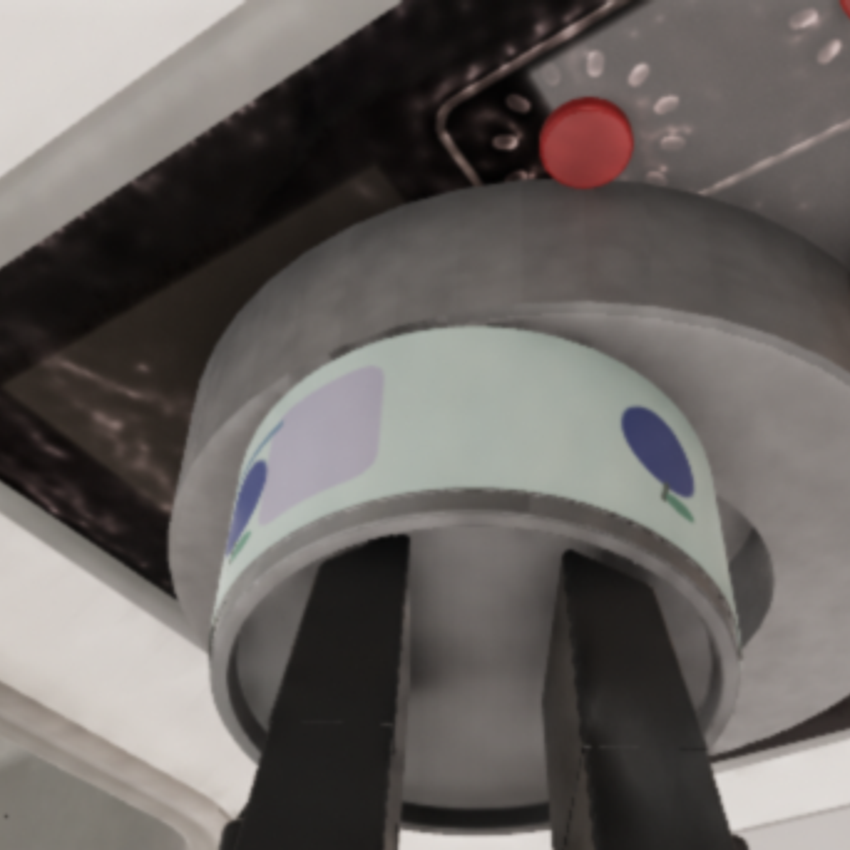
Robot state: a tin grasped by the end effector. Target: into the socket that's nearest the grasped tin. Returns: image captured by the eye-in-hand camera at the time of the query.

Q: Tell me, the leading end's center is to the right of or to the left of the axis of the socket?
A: Left
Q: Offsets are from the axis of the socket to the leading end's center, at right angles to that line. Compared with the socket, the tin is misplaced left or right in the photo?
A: Left
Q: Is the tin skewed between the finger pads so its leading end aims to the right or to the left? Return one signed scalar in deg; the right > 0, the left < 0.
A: 0
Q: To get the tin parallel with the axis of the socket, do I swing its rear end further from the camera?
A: Yes
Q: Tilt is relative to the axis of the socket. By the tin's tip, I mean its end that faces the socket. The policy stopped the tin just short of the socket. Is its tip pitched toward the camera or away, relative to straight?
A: Its tip is pitched away from the camera.
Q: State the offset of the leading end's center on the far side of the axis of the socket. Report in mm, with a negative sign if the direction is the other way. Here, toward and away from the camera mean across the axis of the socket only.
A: -25.8
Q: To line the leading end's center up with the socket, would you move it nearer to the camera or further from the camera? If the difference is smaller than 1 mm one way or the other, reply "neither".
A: Further
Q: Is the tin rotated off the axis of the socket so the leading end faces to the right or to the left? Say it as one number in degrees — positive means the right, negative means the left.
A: -1
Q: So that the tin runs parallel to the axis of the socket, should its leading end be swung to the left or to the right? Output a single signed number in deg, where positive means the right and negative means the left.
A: +1
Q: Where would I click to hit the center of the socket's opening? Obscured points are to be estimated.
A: (553, 603)
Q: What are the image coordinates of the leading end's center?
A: (475, 524)
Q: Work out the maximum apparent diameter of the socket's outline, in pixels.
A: 437
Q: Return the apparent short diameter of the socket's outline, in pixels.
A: 256
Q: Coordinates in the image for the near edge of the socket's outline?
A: (559, 456)
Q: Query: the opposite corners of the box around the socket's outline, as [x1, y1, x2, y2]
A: [338, 456, 773, 713]
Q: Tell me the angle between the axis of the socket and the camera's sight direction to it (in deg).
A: 54
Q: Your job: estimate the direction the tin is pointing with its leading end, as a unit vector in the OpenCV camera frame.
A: [0.01, -0.76, 0.64]
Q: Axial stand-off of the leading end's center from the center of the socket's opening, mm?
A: 5.2 mm
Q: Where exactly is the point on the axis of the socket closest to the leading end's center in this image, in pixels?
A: (553, 631)
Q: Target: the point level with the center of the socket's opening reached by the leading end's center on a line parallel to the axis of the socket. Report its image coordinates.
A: (475, 494)
